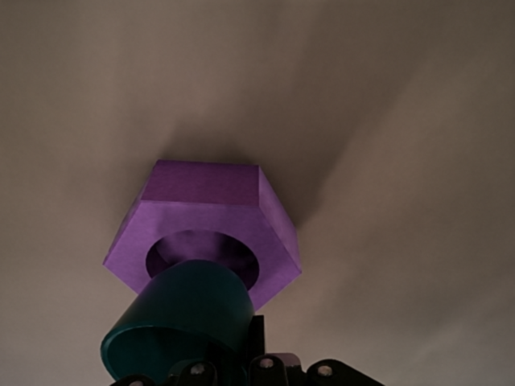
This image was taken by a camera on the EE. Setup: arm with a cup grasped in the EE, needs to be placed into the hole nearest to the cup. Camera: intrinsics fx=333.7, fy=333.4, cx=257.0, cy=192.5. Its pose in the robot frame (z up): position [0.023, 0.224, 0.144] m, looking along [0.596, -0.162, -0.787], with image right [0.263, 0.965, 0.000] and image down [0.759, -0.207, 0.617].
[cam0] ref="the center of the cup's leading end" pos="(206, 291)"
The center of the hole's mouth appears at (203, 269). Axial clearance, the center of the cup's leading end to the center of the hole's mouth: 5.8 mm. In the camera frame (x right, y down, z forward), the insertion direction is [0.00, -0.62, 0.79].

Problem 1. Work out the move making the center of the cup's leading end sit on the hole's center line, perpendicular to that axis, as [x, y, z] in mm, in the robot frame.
[-9.8, 1.4, 0.0]
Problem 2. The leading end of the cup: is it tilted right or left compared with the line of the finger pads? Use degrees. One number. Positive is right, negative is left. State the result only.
10
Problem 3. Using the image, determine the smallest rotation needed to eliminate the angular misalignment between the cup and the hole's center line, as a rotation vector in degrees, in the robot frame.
[-6, 8, 0]
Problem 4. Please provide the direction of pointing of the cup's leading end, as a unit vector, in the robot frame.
[0.15, 0.11, -0.98]
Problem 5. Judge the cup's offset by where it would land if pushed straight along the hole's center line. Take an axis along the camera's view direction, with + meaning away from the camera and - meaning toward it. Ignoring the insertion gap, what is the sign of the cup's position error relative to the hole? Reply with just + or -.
+
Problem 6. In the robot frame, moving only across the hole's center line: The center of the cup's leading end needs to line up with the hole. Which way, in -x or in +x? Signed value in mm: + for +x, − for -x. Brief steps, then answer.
Move right ≈ -3.1 mm, along [0.44, 0.90, 0.00]
Move away from the camera ≈ -9.4 mm, along [0.90, -0.44, 0.00]
x: -3.1 × 0.44 + -9.4 × 0.9 = -9.8 mm
Final answer: -9.8
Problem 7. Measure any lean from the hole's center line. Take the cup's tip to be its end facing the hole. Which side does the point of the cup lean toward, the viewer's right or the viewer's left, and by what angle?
The viewer's right, 9°
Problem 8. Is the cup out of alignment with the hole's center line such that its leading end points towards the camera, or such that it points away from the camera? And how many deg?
5 degrees away
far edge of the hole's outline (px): (198, 302)
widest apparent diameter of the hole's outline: 114 px
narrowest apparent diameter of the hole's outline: 73 px
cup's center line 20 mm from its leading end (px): (194, 323)
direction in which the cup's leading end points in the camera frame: [0.14, -0.52, 0.84]
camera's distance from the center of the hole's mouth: 17.9 cm
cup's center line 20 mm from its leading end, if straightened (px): (200, 326)
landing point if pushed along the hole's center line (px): (207, 281)
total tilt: 11 degrees
